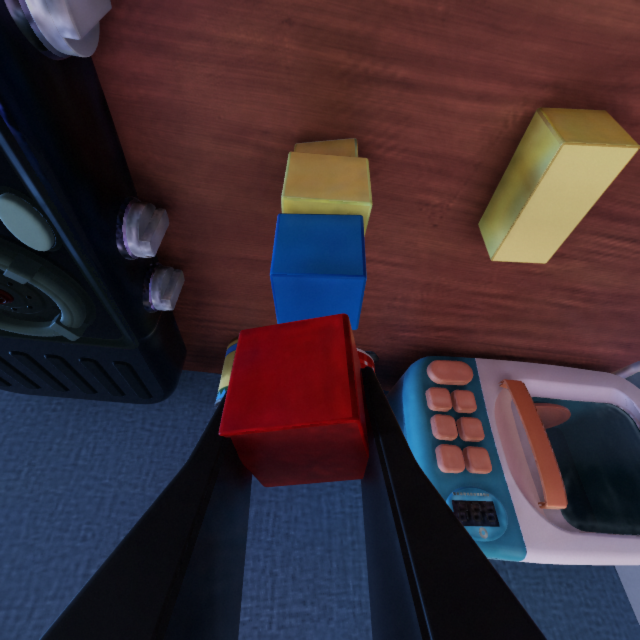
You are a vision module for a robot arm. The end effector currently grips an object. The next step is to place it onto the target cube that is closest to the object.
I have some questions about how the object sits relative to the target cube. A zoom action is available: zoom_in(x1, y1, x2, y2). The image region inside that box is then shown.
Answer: zoom_in(160, 230, 460, 530)
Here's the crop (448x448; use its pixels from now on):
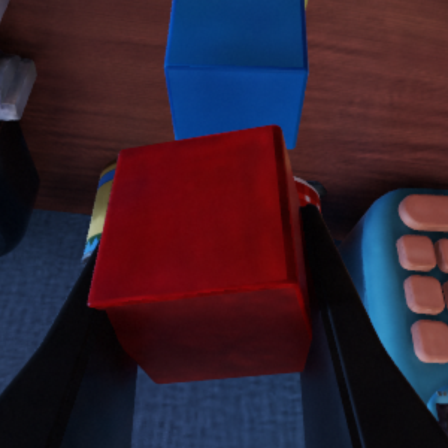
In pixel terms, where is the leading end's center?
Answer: (217, 188)
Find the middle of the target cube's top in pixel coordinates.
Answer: (235, 113)
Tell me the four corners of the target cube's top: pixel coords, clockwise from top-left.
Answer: (161, 65), (311, 70), (296, 151), (175, 147)
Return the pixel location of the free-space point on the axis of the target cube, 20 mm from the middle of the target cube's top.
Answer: (231, 194)
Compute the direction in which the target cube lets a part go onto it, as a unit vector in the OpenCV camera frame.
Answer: [0.04, -0.82, 0.57]
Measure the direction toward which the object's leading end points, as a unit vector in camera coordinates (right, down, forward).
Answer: [0.00, -0.71, 0.71]
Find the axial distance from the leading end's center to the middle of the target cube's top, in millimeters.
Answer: 20.7 mm
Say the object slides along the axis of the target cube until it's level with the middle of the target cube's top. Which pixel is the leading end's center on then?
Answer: (223, 103)
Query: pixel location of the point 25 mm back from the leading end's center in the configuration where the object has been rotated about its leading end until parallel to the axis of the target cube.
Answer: (208, 324)
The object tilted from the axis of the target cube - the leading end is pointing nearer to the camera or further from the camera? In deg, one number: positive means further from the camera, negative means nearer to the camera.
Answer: 10.3
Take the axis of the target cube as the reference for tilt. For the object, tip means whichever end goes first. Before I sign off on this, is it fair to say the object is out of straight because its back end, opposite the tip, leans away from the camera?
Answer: No
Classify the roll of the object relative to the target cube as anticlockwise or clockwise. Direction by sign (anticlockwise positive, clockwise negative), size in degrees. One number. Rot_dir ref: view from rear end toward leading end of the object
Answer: 13.4
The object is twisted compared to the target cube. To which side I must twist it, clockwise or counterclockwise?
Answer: Clockwise
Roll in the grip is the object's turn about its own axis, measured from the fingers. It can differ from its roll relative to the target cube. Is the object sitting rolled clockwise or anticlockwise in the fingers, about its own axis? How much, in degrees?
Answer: anticlockwise, 12.7°
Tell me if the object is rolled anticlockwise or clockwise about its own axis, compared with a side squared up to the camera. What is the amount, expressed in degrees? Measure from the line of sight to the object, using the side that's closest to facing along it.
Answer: anticlockwise, 15.7°
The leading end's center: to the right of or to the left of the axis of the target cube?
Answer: left
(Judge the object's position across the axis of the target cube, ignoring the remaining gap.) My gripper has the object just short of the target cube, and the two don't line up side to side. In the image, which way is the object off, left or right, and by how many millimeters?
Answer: Left, 2.7 mm
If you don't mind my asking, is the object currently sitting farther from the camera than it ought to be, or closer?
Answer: closer
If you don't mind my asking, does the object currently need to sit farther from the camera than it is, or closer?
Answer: farther
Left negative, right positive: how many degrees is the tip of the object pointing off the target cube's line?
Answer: -1.7°
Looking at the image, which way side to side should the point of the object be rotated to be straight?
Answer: Right
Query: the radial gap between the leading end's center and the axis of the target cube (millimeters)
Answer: 4.2 mm
